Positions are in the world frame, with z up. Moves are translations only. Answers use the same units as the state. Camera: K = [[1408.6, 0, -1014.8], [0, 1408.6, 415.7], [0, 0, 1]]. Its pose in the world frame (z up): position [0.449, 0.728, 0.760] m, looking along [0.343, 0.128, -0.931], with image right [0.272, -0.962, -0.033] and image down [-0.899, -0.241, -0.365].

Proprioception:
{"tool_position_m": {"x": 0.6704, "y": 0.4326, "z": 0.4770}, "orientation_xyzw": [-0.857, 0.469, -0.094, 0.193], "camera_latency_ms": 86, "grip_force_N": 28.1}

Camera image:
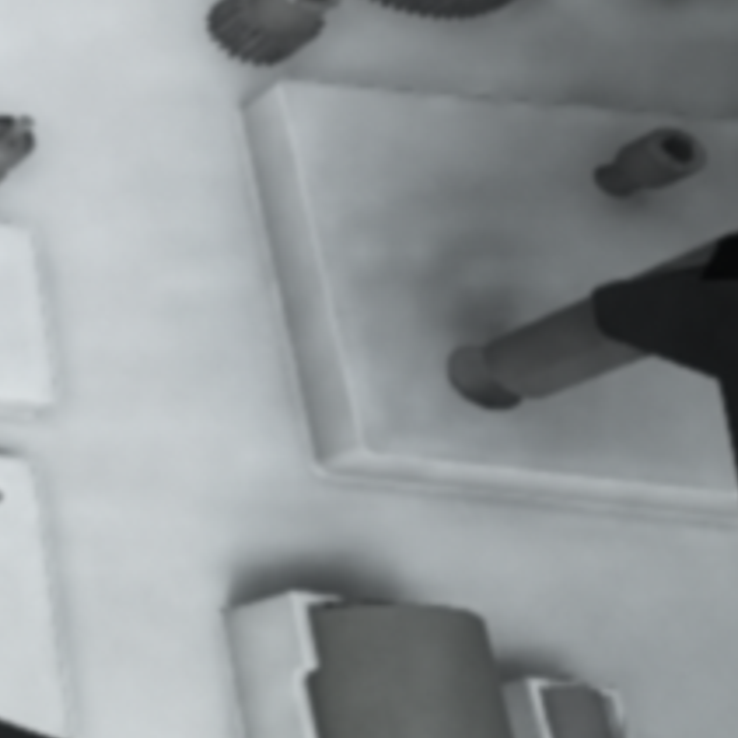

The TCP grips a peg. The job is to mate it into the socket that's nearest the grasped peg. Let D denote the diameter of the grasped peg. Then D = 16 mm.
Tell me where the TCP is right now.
{"x": 0.6704, "y": 0.4326, "z": 0.4770}
